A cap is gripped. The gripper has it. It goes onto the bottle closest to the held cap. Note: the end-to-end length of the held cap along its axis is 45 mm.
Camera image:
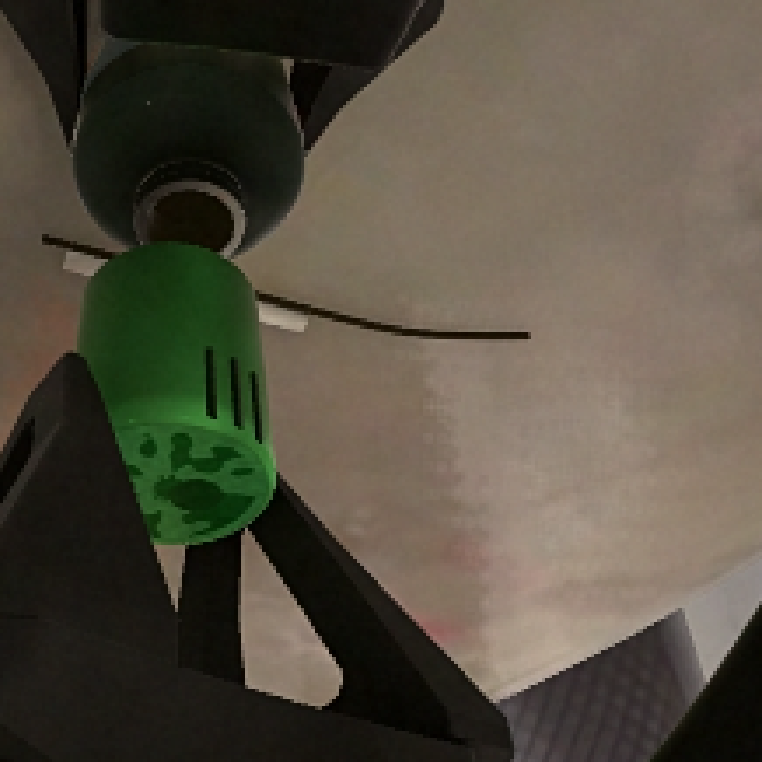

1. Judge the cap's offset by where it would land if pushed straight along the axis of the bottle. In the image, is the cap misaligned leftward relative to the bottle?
Yes
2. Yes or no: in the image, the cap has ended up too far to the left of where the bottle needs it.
Yes
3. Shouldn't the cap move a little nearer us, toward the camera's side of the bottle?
Yes
